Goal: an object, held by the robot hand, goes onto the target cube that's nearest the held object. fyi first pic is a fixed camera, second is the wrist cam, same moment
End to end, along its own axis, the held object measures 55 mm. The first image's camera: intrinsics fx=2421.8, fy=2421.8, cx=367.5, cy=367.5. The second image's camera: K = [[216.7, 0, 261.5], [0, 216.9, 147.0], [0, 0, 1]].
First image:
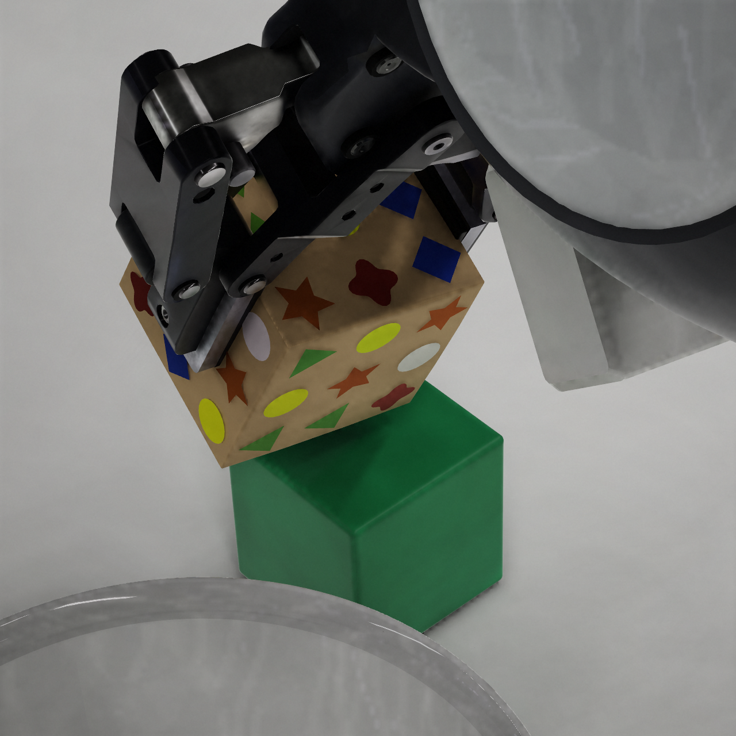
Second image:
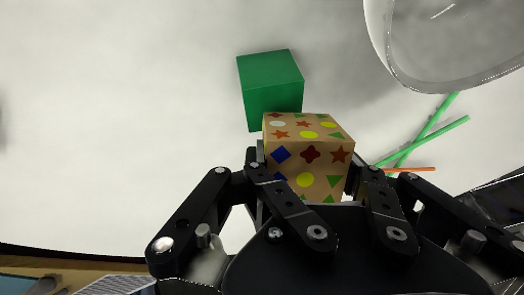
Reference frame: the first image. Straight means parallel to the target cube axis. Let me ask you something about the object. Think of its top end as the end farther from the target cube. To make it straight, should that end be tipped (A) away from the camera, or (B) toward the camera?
A

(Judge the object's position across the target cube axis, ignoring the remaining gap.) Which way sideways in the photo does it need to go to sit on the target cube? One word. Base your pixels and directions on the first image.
right

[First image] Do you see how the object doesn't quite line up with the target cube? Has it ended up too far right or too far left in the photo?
It's ended up too far left.

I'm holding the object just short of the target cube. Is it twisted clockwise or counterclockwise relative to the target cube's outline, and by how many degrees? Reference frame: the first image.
Clockwise, 9 degrees.

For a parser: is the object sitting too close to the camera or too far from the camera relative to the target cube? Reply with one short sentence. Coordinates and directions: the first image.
It is too far from the camera.

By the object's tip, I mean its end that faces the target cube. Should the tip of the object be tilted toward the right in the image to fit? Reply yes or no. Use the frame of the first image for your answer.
yes

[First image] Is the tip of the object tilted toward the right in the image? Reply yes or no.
no
